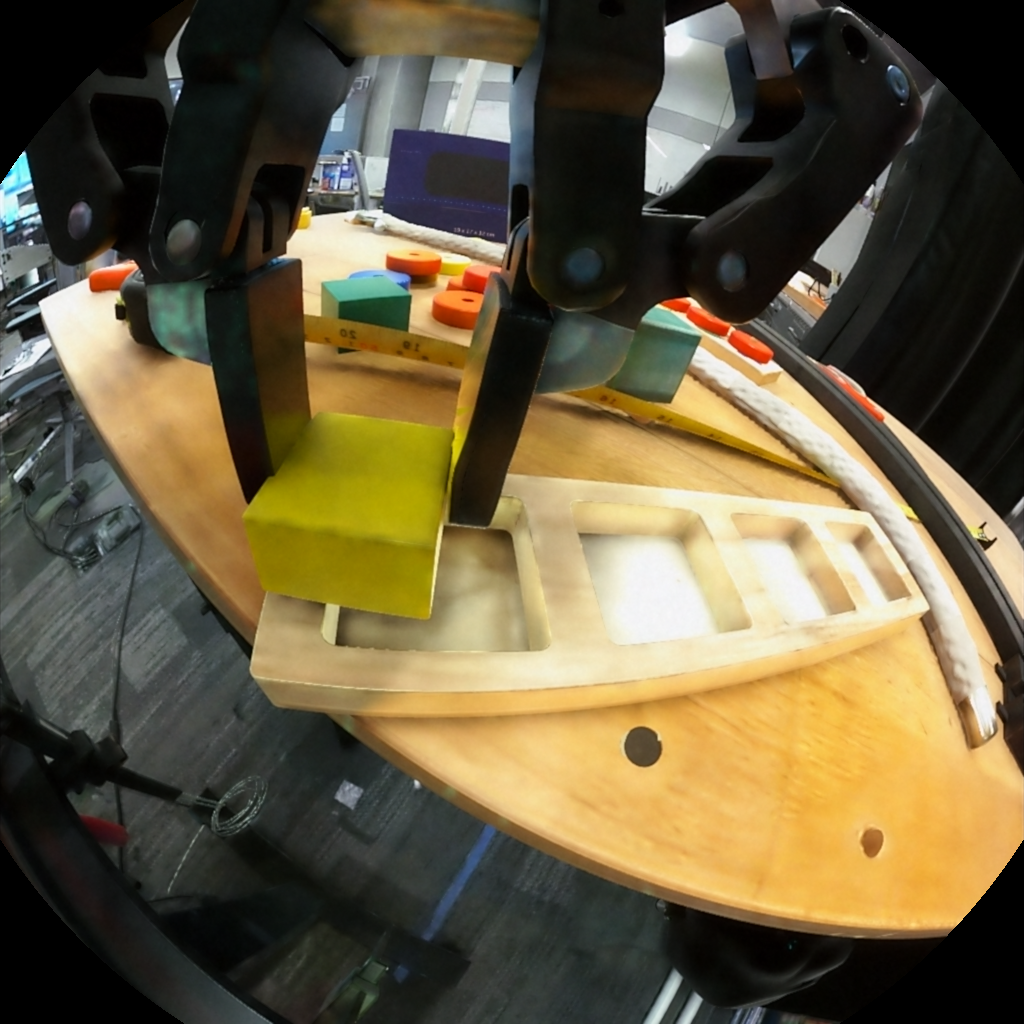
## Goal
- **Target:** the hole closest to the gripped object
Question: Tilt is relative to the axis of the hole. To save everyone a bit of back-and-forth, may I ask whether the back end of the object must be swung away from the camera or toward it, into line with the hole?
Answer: Toward

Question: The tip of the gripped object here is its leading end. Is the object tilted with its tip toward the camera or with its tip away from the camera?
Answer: It's tilted 6° with its tip toward the camera.

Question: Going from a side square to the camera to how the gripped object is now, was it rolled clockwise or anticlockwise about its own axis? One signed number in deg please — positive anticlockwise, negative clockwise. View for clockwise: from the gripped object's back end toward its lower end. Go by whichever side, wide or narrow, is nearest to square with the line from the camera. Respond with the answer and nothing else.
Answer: -16

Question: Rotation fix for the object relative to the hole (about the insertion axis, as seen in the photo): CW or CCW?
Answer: CCW

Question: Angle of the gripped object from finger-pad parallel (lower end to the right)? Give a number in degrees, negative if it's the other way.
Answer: 1

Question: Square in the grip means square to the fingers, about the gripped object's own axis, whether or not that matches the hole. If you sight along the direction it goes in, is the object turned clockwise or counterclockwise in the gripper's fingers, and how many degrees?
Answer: Clockwise, 6 degrees

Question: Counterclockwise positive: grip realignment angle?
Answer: +6°
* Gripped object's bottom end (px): [364, 537]
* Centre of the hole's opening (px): [437, 560]
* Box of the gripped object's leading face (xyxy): [261, 476, 448, 621]
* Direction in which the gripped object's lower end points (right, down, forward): [-0.20, 0.76, 0.62]
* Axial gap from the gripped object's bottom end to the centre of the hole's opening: 4.6 mm
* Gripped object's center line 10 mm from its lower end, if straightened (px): [361, 498]
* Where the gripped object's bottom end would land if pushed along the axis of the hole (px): [365, 553]
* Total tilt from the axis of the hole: 6 degrees
